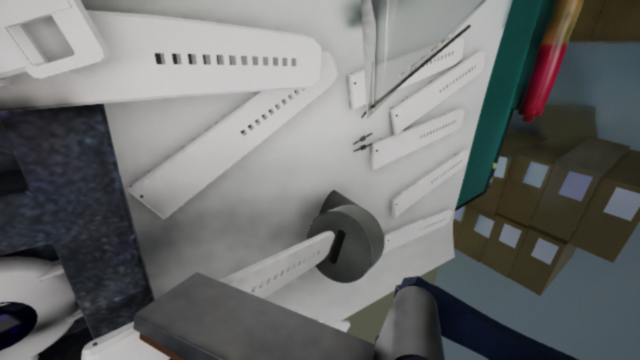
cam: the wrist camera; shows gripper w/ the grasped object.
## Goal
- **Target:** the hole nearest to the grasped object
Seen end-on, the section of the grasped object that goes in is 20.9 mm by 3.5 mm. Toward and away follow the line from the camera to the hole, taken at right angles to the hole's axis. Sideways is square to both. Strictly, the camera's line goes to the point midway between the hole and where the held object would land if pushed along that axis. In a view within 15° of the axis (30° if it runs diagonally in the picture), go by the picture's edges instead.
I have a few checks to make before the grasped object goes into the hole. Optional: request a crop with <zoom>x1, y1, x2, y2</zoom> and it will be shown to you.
<zoom>230, 180, 380, 330</zoom>
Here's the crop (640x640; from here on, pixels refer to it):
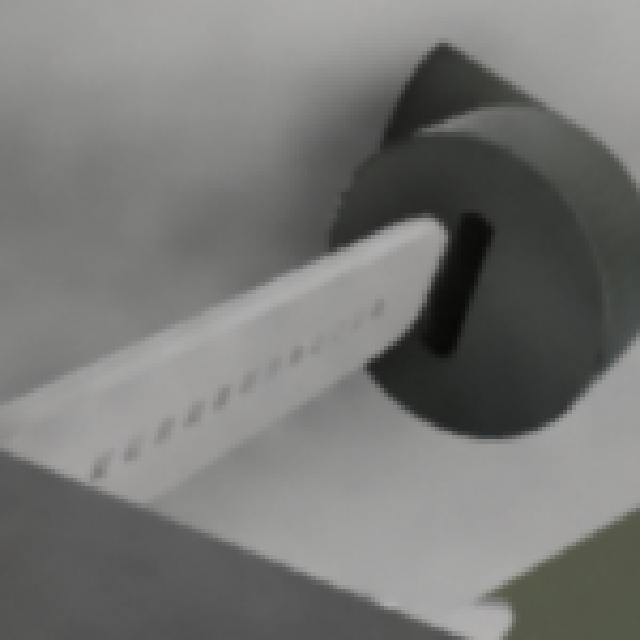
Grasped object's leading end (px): [431, 266]
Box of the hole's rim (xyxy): [419, 207, 496, 363]
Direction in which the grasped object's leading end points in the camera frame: [0.52, -0.09, 0.85]
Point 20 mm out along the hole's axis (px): [384, 333]
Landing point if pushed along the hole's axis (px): [434, 264]
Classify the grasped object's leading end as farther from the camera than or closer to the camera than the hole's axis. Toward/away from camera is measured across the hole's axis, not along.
Farther
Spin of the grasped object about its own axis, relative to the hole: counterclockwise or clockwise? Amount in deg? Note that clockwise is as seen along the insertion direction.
3° clockwise
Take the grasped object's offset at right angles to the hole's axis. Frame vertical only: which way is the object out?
Toward the top
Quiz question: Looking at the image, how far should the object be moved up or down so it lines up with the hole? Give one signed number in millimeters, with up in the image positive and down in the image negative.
-4.2 mm
